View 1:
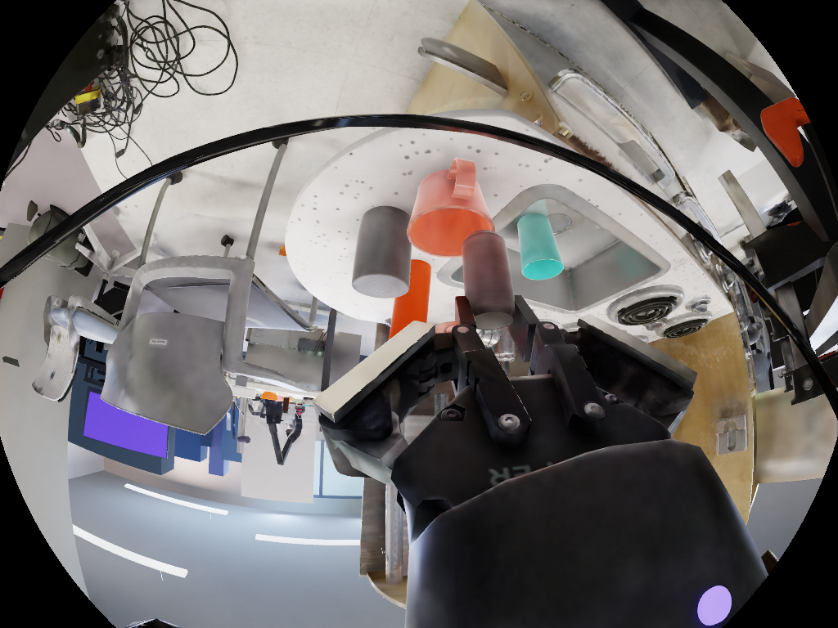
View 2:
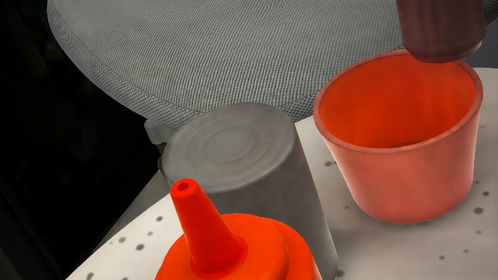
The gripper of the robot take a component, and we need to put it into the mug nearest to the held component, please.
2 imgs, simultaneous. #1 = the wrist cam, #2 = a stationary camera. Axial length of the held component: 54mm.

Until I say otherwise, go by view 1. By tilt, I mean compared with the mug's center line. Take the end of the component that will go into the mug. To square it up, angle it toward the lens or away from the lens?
Toward the lens
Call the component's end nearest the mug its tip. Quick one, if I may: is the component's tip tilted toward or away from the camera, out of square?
Away
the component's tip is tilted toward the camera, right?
no
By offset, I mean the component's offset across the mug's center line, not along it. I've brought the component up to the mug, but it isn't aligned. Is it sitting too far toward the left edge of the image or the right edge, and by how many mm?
The right edge, 20.3 mm
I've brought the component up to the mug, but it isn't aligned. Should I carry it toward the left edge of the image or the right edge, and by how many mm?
The left edge, 20.3 mm
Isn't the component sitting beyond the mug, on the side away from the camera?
No
